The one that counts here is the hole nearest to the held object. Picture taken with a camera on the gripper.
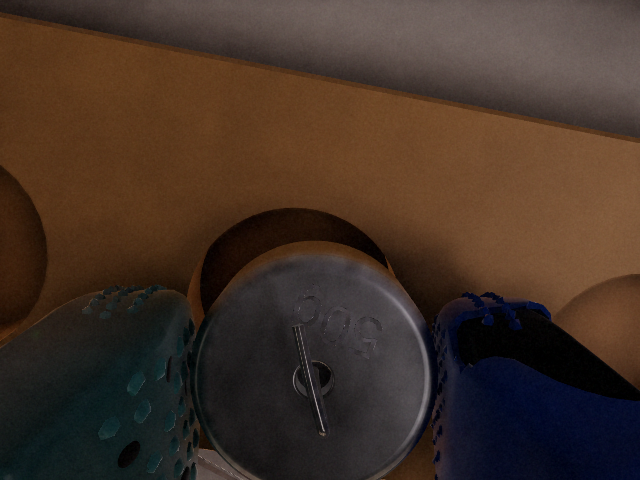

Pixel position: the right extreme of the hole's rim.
(401, 314)

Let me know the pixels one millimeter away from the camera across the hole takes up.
8.1

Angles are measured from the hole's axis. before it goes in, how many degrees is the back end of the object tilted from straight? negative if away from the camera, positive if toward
+4.9°

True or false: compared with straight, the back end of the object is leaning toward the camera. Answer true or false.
true

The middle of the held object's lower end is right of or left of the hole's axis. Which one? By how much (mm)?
2.4 mm right

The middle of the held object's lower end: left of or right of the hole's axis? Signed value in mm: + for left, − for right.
-2.4

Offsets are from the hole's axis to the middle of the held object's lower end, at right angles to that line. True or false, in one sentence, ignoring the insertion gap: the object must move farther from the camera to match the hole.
False, it must not move farther from the camera.

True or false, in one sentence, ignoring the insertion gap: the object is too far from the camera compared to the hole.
True, it is too far from the camera.

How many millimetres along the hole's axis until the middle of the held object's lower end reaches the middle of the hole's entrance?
2.3 mm

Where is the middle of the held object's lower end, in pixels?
(314, 344)

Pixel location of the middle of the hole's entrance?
(294, 314)

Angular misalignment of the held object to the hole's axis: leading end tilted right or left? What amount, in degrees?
0.9 degrees right

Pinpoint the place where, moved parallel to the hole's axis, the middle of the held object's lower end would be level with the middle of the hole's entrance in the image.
(314, 338)
